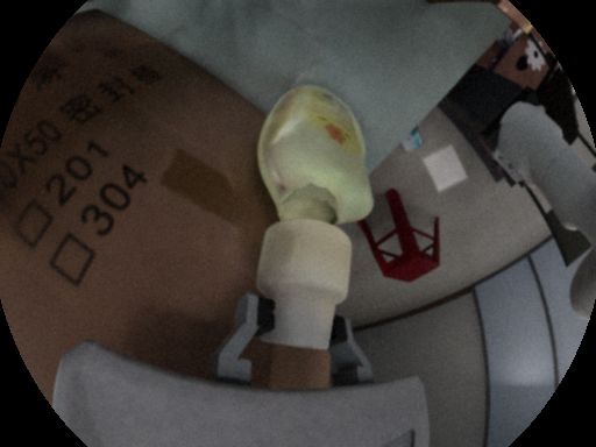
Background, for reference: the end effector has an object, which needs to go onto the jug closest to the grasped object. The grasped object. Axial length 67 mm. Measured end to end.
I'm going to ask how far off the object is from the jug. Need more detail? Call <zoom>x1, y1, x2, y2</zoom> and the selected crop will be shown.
<zoom>190, 130, 460, 400</zoom>
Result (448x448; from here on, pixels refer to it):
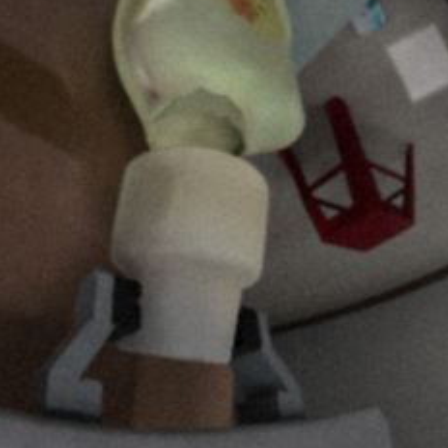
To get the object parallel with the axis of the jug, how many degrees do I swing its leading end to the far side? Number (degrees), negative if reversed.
6
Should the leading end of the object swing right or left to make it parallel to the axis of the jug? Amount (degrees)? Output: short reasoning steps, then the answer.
Leading end at (196, 185)
50 mm back along its center line: (178, 309)
If it were straight, that would be at (185, 307)
The difference has a component of 6.9 px left
At about 2.94 px/mm, that's 6.9 / 2.94 = 2.3 mm
Its rear end leans asin(2.3 / 50) = 3° that way, so its leading end points right
So: left, 3°
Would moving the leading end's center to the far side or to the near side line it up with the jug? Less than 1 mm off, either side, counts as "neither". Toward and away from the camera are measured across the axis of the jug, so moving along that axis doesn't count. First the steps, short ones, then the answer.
Leading end at (196, 185), jug at (197, 145)
Gap along the axis ≈ 37.7 mm
Pushed straight on, it lands at (200, 119)
Its miss has a component of 26.0 px to the near side
Scale that way ≈ 1.39 px/mm
Offset = 26.0 / 1.39 = 18.7 mm
So: far side
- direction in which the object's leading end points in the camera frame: [0.14, -0.83, 0.55]
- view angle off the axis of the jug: 49°
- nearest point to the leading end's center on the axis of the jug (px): (192, 209)
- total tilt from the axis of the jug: 7°
